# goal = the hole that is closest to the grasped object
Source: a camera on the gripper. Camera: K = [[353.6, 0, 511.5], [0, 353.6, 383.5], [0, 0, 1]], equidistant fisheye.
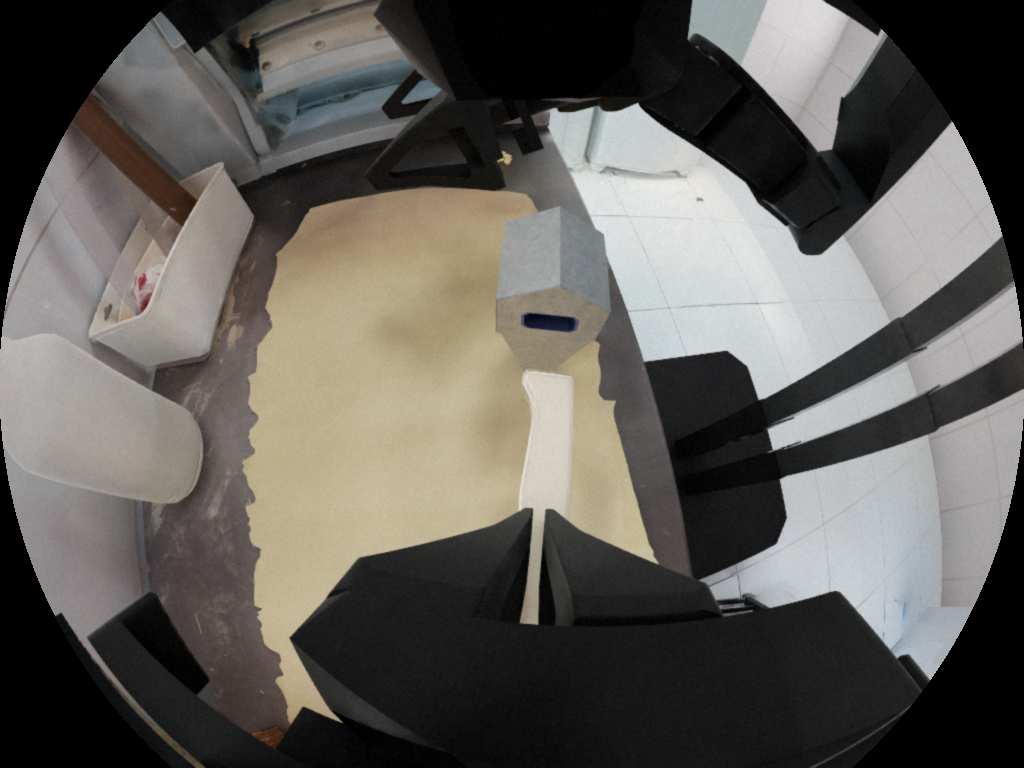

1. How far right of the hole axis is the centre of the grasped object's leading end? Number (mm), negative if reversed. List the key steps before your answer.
Leading end at [547, 374], hole at [549, 322]
Gap along the axis ≈ 26.5 mm
Pushed straight in, it lands at [550, 319]
Its miss has a component of 0.1 px right
Scale that way ≈ 2.25 px/mm
Offset = 0.1 / 2.25 = 0.0 mm
Answer: 0.0

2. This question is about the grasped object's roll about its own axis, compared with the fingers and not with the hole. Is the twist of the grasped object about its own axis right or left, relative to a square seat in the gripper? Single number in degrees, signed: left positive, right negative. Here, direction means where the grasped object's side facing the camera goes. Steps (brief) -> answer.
Across its leading end, its midline runs from [524, 371] to [571, 377]
Square in the fingers, that would run from [524, 373] to [571, 375]
So it's rolled about 10° right
Answer: -10

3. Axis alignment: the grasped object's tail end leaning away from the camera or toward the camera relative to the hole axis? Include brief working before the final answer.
If it were straight, the grasped object would be seen about 68° from end-on
It's seen about 61° from end-on
Its tail end leans 68 - 61 = 7° toward the camera, so its leading end points away from the camera
Answer: toward

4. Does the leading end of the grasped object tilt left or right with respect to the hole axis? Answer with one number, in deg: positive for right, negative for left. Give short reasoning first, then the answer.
Leading end at [547, 374]
50 mm back along its center line: [540, 497]
If it were straight, that would be at [541, 499]
The difference has a component of 0.7 px left
At about 2.74 px/mm, that's 0.7 / 2.74 = 0.3 mm
Its tail end leans asin(0.3 / 50) = 0° that way
Answer: 0

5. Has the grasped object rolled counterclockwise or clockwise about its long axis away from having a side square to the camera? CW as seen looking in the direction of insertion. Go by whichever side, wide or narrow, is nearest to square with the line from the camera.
clockwise

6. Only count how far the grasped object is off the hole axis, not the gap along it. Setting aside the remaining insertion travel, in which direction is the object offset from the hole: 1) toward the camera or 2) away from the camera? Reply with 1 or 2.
1

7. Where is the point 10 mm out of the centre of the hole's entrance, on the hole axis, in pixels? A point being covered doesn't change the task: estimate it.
[549, 342]
